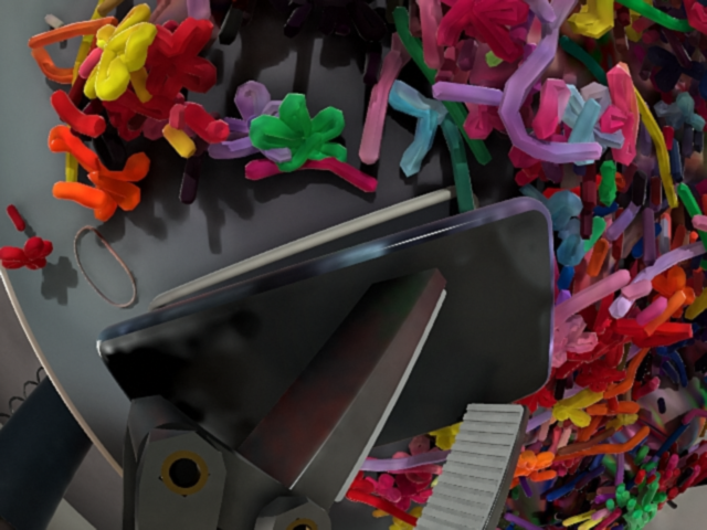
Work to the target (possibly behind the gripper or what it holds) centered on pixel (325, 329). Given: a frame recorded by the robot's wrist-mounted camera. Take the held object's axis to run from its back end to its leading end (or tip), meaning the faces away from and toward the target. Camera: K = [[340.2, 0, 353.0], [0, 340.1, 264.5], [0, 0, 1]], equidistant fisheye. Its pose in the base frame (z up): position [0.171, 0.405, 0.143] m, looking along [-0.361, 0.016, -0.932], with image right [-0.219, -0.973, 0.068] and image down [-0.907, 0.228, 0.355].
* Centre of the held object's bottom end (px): [328, 368]
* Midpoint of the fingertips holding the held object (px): [464, 354]
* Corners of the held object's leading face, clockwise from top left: [96, 328], [535, 190], [543, 375], [196, 463]
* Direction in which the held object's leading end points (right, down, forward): [-0.07, -0.36, 0.93]
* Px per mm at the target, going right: 2.2
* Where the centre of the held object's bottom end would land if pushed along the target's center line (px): [328, 318]
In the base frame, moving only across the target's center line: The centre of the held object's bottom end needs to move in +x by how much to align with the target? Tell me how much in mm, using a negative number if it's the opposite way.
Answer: -5.4
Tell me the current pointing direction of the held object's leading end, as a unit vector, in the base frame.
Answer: [0.00, 0.00, -1.00]
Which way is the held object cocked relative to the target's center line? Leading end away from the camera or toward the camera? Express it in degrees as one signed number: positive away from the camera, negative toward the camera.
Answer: 0
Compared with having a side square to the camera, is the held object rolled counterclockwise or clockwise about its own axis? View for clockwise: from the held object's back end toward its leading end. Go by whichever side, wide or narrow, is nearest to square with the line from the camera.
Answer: Counterclockwise
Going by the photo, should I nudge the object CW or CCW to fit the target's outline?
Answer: Nudge it 3° CCW.
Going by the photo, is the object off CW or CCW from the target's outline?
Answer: It's off 3° CW.
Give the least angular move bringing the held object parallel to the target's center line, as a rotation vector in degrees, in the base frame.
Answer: [0, 0, 0]
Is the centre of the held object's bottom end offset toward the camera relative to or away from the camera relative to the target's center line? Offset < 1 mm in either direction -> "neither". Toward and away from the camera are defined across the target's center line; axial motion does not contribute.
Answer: Toward
